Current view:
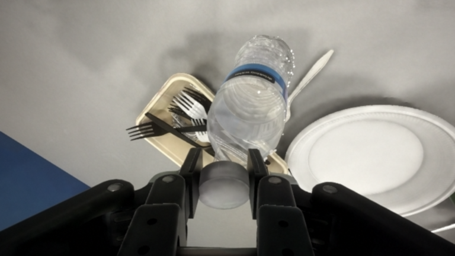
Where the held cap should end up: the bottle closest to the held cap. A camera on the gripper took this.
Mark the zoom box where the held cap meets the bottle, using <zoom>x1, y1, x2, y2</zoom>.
<zoom>180, 110, 280, 210</zoom>
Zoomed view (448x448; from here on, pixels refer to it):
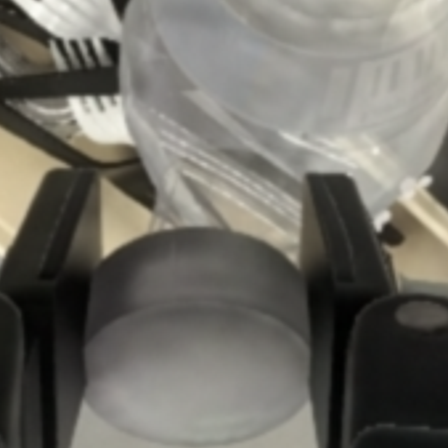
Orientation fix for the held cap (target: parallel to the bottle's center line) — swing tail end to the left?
Yes
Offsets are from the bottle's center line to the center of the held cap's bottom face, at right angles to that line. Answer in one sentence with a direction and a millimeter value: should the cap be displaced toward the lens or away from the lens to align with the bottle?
It should be displaced 1.5 mm away from the lens.
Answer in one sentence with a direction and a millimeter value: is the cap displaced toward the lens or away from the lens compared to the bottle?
It is displaced 1.5 mm toward the lens.
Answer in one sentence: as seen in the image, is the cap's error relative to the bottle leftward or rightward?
Its error is leftward.
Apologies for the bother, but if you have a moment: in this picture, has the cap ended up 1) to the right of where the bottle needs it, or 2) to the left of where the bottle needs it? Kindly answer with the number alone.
2
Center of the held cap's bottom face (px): (196, 302)
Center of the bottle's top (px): (222, 259)
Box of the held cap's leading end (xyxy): [82, 222, 310, 371]
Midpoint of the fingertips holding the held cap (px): (199, 240)
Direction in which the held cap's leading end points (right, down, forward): [-0.01, -0.62, 0.79]
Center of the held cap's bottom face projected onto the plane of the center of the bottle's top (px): (215, 248)
